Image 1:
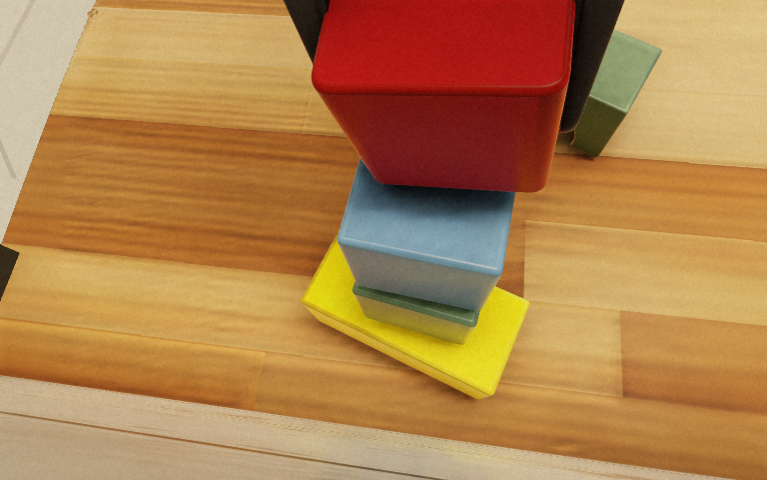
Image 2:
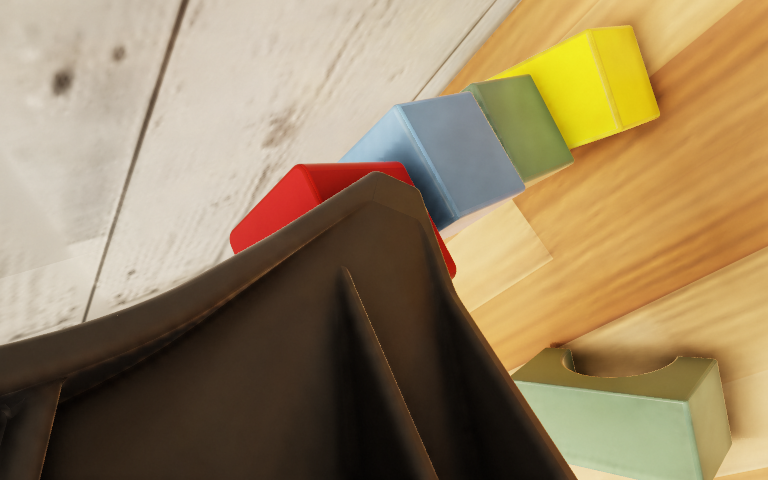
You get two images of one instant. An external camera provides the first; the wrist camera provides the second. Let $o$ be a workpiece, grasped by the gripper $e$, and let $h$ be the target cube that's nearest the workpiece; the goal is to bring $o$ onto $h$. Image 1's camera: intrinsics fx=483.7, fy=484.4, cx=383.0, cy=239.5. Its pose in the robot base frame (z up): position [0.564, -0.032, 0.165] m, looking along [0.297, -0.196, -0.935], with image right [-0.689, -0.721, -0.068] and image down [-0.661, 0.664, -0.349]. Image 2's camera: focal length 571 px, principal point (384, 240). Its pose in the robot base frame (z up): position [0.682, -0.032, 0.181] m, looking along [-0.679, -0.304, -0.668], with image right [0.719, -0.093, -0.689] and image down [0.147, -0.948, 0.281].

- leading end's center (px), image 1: (464, 111)
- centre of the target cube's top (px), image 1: (433, 182)
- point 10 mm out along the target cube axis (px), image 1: (435, 153)
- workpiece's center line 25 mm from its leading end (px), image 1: (448, 7)
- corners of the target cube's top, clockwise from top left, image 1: (373, 102), (526, 126), (504, 275), (334, 242)
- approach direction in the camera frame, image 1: [0.07, 0.35, 0.93]
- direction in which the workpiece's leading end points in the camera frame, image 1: [0.24, 0.27, 0.93]
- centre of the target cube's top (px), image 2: (388, 190)
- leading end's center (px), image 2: (387, 245)
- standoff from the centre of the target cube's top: 5.9 mm
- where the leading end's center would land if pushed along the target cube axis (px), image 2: (404, 238)
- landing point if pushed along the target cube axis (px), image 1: (461, 130)
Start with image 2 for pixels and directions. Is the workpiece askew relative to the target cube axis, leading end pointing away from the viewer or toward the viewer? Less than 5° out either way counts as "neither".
away
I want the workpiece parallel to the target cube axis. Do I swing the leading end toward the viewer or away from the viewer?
toward
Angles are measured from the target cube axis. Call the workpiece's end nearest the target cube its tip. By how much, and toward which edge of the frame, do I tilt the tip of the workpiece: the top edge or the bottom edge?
8° toward the top edge
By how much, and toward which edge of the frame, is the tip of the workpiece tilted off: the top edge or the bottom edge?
8° toward the bottom edge
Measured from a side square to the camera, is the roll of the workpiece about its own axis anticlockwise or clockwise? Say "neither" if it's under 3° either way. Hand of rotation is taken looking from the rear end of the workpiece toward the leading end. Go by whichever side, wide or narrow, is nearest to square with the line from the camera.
anticlockwise
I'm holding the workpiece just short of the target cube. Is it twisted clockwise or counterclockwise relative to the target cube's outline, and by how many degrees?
Counterclockwise, 3 degrees.
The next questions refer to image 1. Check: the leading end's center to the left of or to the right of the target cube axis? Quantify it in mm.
right, 4.0 mm
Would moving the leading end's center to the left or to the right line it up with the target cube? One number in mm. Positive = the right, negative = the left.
-4.0
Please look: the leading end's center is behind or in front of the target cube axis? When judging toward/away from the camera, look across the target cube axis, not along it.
behind
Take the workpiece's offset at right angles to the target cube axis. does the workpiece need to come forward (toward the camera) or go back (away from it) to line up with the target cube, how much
forward, 11.3 mm
